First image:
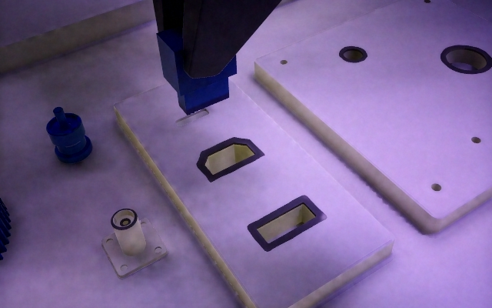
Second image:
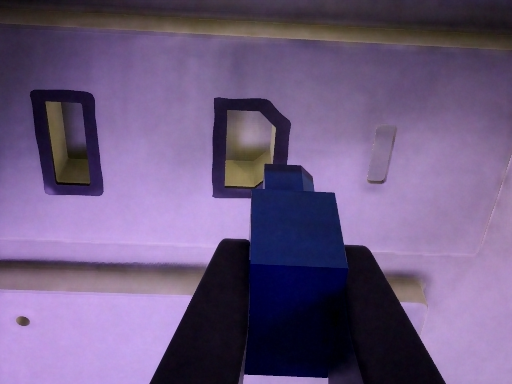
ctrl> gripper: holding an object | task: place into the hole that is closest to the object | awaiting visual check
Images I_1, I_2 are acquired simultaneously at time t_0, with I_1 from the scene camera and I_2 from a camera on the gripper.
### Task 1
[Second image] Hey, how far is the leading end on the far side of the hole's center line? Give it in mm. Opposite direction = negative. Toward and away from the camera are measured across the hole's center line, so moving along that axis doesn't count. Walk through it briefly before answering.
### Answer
The second image: leading end at (285, 206), hole at (250, 151)
The first image: leading end at (202, 99), hole at (227, 156)
Let g be the gap along the axis, d the offset away from the second image's camera, and s the offset to the right in the second image
s ≈ 5.9 mm
In the second image it looks 9.2 mm out along the axis: 0.5 g + 0.87 d - 0.04 s = 9.2
In the first image it looks -6.3 mm across the axis (right is positive): 0.84 d - 0.55 s = -6.3
Solving: g = 25.2 mm, d = -3.6 mm
=> -3.6

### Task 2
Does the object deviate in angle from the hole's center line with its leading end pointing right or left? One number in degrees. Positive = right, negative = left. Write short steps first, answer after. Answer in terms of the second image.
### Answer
Leading end at (285, 206)
20 mm back along its center line: (289, 289)
If it were straight, that would be at (293, 287)
The difference has a component of 3.4 px left
At about 7.14 px/mm, that's 3.4 / 7.14 = 0.5 mm
Its back end leans asin(0.5 / 20) = 1° that way, so its leading end points right
=> 1

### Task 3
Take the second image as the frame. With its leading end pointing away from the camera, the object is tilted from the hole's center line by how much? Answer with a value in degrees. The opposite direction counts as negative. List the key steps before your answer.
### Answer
If it were straight, the object would be seen about 35° from end-on
It's seen about 36° from end-on
Its back end leans 36 - 35 = 1° away from the camera, so its leading end points towards the camera
=> -1
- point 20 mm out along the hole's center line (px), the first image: (223, 115)
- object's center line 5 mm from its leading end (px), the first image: (201, 88)
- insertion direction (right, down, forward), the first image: [0.05, 0.70, 0.71]
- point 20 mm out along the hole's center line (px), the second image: (251, 207)
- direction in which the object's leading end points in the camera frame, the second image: [0.01, -0.57, 0.82]
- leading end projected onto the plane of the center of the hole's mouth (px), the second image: (277, 133)
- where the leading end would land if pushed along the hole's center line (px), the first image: (210, 152)
